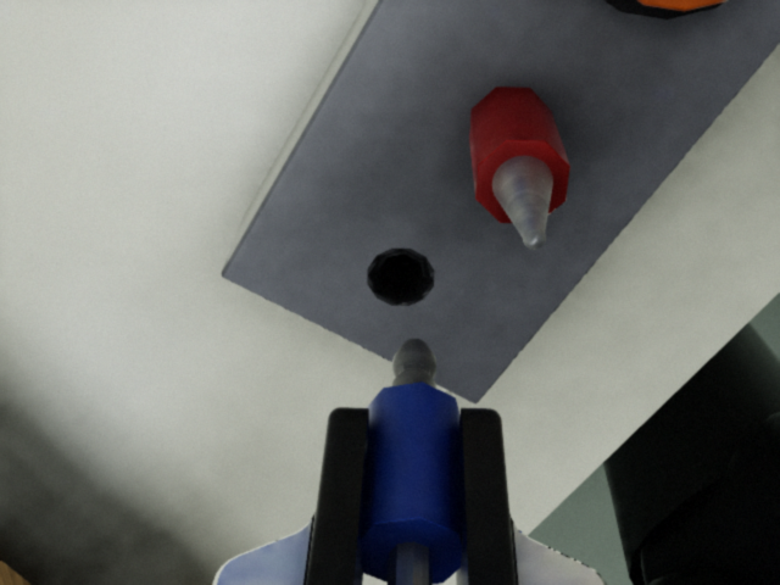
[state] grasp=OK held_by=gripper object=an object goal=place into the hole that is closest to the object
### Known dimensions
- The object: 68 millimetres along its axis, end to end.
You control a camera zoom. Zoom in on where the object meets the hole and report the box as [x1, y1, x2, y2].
[160, 130, 560, 530]
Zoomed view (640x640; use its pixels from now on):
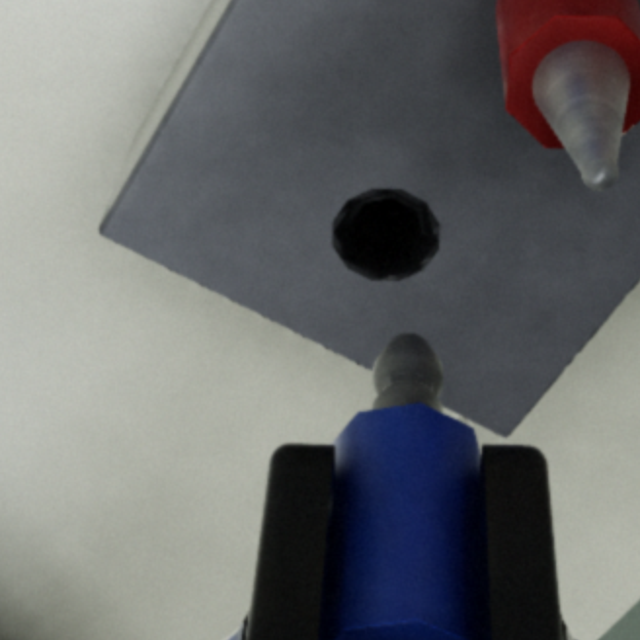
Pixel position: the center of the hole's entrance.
(386, 235)
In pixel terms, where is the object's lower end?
(408, 347)
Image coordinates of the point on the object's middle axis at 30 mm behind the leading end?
(404, 545)
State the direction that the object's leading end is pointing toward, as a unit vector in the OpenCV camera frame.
[0.04, -0.61, 0.79]
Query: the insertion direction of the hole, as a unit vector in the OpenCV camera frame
[0.03, -0.53, 0.85]
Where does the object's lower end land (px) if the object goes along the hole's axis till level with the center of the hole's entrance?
(411, 200)
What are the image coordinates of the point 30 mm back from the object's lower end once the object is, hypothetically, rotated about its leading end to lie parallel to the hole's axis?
(405, 523)
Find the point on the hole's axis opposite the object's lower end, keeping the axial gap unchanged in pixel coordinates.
(378, 386)
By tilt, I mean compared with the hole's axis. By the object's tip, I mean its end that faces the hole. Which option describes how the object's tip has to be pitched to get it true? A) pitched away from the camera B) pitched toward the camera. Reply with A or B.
A
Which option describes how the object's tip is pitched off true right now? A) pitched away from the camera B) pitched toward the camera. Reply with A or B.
B
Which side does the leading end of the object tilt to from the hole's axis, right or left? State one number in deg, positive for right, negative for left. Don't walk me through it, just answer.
0
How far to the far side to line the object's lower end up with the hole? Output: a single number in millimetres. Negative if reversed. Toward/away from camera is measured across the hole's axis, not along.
5.8
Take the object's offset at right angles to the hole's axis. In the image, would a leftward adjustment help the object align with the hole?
Yes
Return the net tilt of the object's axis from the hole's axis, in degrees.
6°
